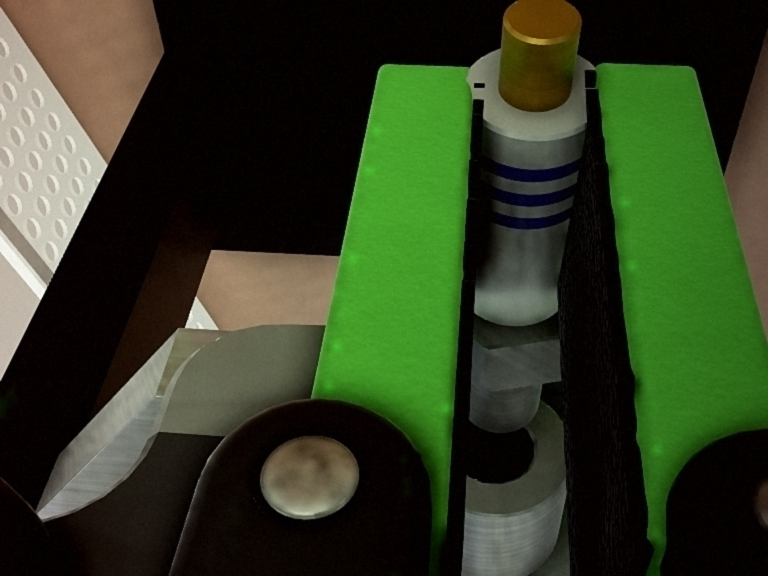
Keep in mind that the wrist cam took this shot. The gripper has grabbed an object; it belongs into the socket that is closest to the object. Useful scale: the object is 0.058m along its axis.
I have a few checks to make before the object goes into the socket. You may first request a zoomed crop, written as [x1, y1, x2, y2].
[310, 156, 730, 576]
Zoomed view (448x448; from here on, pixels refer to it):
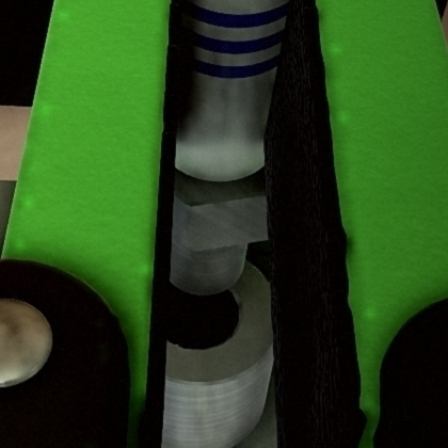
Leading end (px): (201, 259)
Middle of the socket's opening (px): (195, 309)
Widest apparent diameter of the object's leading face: 85 px
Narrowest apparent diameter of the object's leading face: 72 px
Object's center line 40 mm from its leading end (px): (228, 25)
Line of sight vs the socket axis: 36 degrees
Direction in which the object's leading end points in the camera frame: [0.04, 0.60, 0.80]
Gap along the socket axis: 3.5 mm
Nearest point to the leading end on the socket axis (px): (196, 291)
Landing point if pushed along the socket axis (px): (199, 277)
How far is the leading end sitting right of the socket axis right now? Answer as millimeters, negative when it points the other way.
0.2
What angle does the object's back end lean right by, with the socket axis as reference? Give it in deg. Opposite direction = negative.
1
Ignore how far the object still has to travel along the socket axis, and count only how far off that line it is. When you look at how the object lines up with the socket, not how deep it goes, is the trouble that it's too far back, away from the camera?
Yes
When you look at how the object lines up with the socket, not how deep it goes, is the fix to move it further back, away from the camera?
No
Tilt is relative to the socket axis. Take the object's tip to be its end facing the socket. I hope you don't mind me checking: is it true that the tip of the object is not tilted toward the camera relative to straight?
Yes
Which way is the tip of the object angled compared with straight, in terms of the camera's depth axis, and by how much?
Away from the camera, 8°
